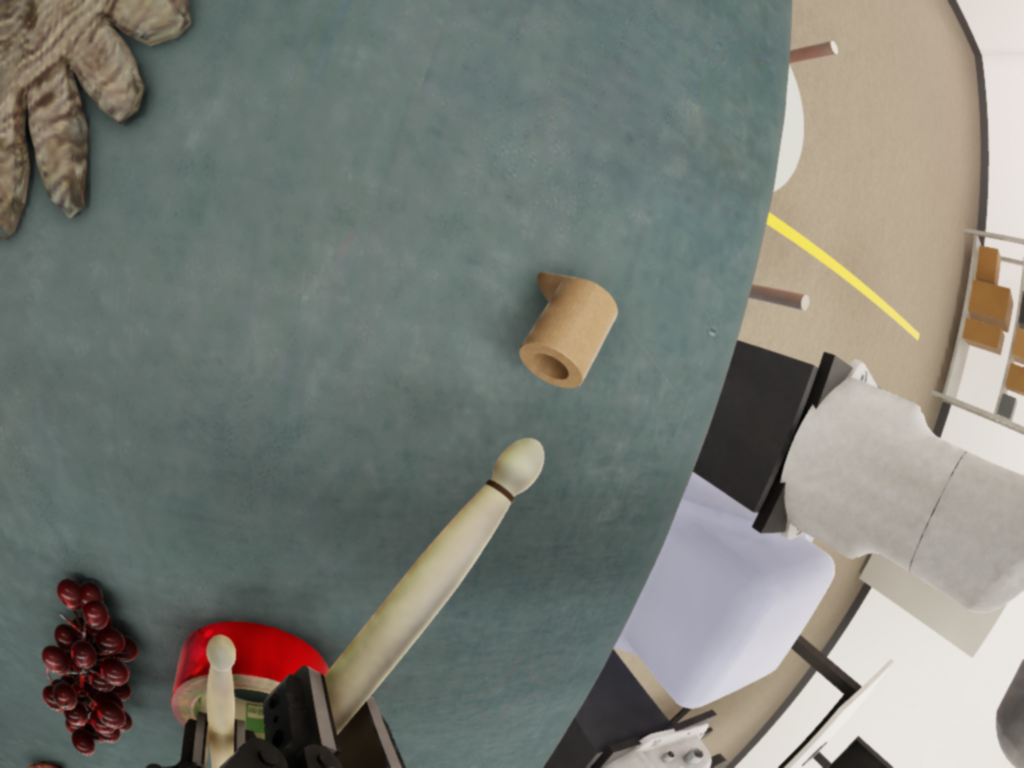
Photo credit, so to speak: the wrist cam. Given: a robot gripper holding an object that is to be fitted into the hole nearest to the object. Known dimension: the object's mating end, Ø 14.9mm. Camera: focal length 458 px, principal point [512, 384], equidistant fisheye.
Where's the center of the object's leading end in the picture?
[537, 441]
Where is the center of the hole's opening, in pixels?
[550, 366]
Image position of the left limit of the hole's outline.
[532, 356]
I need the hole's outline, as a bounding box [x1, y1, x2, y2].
[532, 353, 568, 379]
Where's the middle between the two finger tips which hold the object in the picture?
[326, 709]
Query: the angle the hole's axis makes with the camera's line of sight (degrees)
63
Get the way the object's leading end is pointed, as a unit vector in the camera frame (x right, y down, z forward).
[0.58, -0.73, 0.36]
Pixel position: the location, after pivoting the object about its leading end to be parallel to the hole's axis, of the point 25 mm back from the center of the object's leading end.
[503, 502]
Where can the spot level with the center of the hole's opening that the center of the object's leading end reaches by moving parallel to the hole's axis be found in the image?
[577, 368]
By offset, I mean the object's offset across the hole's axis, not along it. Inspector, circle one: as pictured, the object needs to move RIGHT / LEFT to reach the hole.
Left
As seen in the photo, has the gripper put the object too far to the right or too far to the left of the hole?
It has put it too far to the right.
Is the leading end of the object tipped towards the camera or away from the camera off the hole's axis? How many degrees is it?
2 degrees towards
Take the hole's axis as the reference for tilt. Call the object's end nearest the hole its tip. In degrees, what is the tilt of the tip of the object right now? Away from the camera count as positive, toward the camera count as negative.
-2°
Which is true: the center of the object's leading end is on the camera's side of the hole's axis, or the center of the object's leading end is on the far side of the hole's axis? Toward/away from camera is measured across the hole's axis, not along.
Camera's side
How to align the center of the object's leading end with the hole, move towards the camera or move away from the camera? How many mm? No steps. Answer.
10 mm away
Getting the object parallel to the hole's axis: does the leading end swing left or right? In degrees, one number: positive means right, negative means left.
-7
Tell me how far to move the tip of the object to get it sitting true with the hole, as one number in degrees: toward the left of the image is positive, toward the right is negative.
7°
